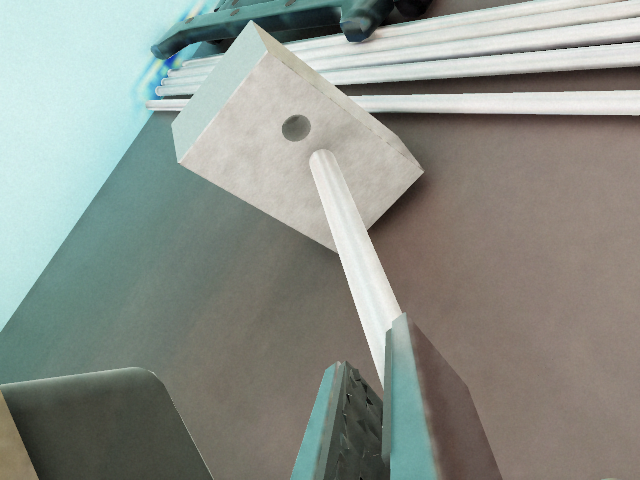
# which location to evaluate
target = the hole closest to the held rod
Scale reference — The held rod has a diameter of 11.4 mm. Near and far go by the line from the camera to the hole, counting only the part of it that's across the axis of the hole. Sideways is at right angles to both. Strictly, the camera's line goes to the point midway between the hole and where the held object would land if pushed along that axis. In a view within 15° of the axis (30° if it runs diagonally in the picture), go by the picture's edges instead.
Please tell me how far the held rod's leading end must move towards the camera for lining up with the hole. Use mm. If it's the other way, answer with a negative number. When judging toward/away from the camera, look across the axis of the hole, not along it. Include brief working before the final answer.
Leading end at (322, 161), hole at (296, 128)
Gap along the axis ≈ 11.4 mm
Pushed straight in, it lands at (315, 148)
Its miss has a component of 26.9 px away from the camera
Scale that way ≈ 1.94 px/mm
Offset = 26.9 / 1.94 = 13.9 mm
Answer: 13.9
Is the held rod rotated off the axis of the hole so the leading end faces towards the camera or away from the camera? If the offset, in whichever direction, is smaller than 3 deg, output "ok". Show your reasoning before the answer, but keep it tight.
If it were straight, the held rod would be seen about 34° from end-on
It's seen about 25° from end-on
Its back end leans 34 - 25 = 9° towards the camera, so its leading end points away from the camera
Answer: Away
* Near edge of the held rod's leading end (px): (316, 150)
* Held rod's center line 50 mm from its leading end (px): (342, 215)
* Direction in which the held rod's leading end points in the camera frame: [-0.15, -0.51, 0.85]
